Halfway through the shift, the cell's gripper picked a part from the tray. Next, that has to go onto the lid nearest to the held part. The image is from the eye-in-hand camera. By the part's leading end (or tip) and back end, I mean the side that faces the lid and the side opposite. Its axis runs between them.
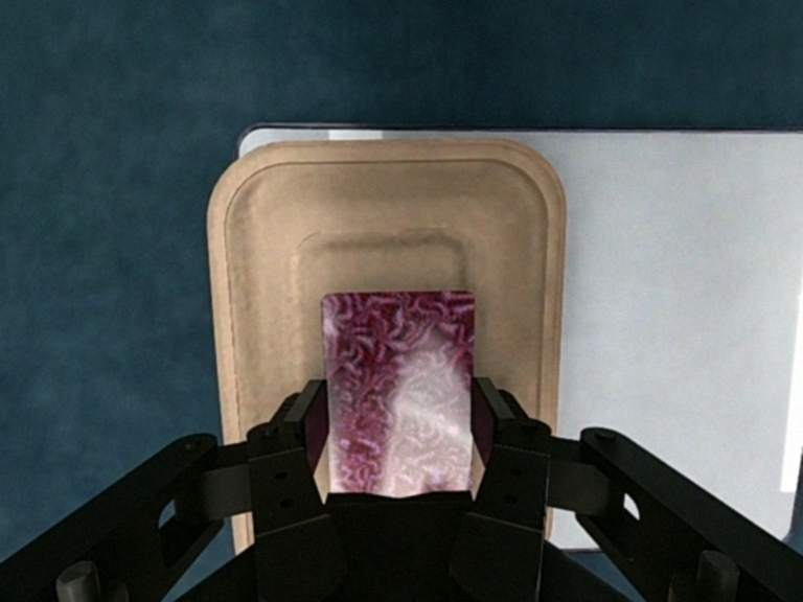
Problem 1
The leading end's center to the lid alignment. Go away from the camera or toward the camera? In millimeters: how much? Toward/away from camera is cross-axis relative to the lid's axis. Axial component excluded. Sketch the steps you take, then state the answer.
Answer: Leading end at (403, 401), lid at (387, 396)
Gap along the axis ≈ 3.8 mm
Pushed straight on, it lands at (403, 398)
Its miss has a component of 2.0 px away from the camera
Scale that way ≈ 2.37 px/mm
Offset = 2.0 / 2.37 = 0.8 mm
Answer: 0.8 mm toward
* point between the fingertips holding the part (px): (399, 404)
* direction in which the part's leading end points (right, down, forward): [-0.01, -0.18, 0.98]
